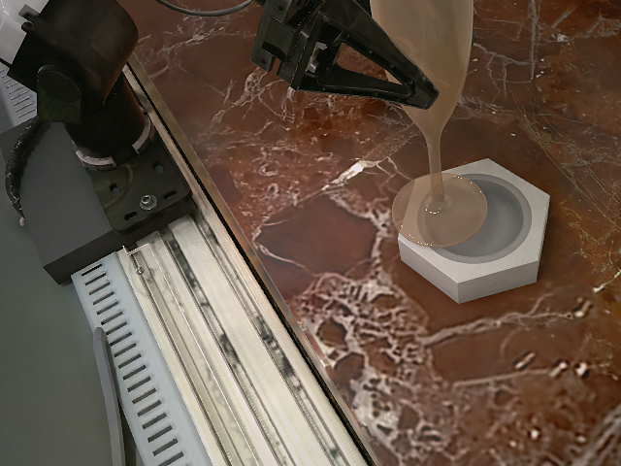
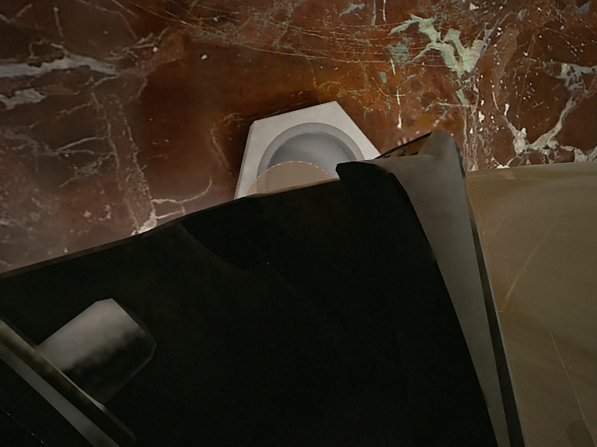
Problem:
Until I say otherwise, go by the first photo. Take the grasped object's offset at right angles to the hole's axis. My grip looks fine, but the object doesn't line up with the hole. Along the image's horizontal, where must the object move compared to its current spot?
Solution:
To the right of it.

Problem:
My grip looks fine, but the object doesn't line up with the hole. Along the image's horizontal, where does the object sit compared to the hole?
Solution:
To the left of it.

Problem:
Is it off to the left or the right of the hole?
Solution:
left

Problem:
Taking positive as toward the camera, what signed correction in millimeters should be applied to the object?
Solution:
+3.7 mm
